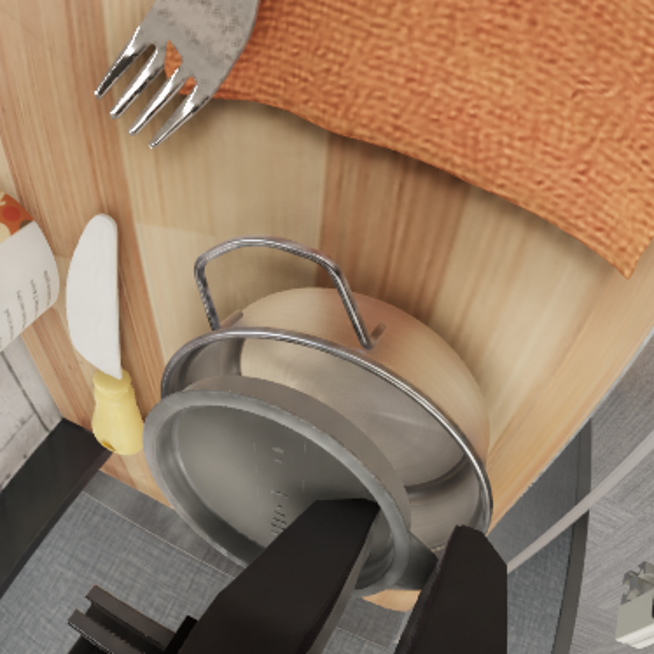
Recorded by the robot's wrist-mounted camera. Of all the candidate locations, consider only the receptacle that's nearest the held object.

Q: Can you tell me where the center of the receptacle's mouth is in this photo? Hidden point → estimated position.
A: [310, 480]
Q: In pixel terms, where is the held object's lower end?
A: [280, 487]
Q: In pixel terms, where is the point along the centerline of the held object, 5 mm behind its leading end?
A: [269, 503]
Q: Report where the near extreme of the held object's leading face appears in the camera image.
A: [325, 399]
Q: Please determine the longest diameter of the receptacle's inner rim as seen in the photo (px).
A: 346
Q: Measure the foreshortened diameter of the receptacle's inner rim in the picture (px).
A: 184
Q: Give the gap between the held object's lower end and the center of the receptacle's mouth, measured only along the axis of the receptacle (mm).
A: 14.1
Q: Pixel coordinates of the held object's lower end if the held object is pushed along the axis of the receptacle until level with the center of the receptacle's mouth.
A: [306, 442]
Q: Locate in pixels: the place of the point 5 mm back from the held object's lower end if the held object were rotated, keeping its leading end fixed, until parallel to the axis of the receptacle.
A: [269, 505]
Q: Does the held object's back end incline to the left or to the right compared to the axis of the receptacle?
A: left
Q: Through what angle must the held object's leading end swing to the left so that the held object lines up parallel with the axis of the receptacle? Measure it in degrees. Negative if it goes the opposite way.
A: 2
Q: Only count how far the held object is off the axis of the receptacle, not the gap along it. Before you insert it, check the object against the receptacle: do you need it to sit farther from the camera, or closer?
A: Farther
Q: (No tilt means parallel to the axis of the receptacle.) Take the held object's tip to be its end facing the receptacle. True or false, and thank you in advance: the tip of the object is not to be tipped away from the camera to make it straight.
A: True
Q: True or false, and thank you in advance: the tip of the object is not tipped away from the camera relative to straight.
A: False
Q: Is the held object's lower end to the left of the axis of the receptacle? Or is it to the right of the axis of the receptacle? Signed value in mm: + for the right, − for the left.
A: -5.6
